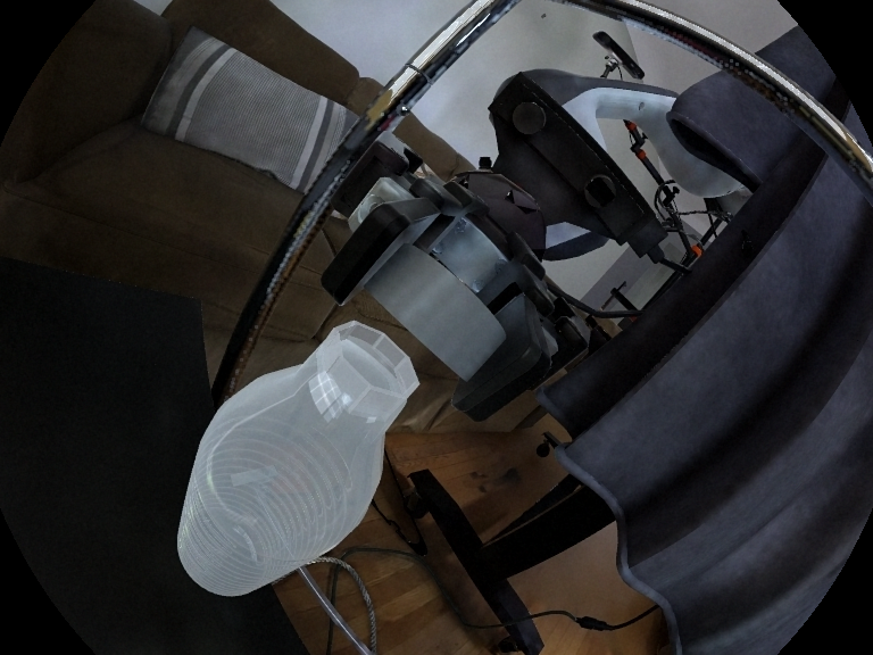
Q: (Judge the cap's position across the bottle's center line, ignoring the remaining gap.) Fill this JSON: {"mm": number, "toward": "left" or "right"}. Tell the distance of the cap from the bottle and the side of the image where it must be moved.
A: {"mm": 2.9, "toward": "left"}
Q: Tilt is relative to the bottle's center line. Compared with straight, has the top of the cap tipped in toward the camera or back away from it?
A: It has tipped 22 degrees back away from the camera.
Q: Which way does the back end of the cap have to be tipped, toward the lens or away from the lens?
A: Toward the lens
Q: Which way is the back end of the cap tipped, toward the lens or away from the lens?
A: Away from the lens
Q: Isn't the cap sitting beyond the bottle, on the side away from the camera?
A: No
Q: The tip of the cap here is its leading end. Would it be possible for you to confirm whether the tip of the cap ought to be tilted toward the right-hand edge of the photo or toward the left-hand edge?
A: It ought to be tilted toward the right-hand edge.
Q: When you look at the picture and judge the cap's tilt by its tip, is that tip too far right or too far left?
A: The tip is too far left.
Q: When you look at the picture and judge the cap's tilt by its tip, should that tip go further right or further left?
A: The tip should go further right.
